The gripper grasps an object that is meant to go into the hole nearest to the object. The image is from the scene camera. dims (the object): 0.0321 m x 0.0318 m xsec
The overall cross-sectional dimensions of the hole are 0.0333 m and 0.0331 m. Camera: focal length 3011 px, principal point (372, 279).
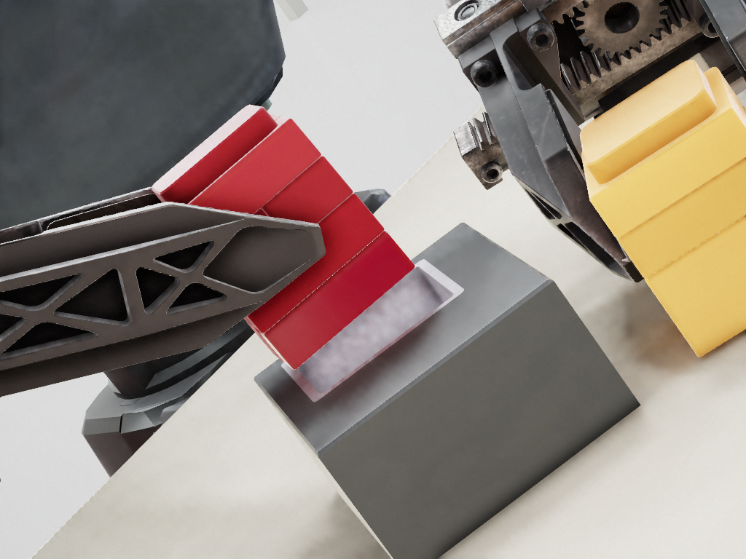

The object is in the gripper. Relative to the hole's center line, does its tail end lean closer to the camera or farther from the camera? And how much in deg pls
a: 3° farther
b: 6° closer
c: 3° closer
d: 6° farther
d
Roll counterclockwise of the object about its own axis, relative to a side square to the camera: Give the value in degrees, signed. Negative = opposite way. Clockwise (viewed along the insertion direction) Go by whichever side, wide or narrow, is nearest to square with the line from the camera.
3
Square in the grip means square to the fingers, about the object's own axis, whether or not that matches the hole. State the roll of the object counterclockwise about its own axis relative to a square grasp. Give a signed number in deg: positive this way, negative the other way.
1
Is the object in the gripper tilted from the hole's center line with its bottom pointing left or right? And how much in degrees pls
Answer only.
right, 4°
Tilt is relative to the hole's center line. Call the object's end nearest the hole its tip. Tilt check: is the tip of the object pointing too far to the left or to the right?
right
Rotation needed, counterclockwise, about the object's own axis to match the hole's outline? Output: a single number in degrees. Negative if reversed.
-1
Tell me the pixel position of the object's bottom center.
(343, 311)
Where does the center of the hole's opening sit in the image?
(370, 328)
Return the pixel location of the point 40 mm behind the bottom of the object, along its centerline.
(216, 160)
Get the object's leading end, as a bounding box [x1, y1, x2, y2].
[274, 255, 416, 371]
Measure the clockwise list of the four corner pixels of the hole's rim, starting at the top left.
(289, 361), (417, 265), (455, 294), (320, 394)
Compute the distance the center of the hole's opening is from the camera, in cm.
60.7 cm
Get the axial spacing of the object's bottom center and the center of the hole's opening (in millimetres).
6.0 mm
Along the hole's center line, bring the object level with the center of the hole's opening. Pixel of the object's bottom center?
(360, 335)
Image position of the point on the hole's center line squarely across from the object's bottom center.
(353, 305)
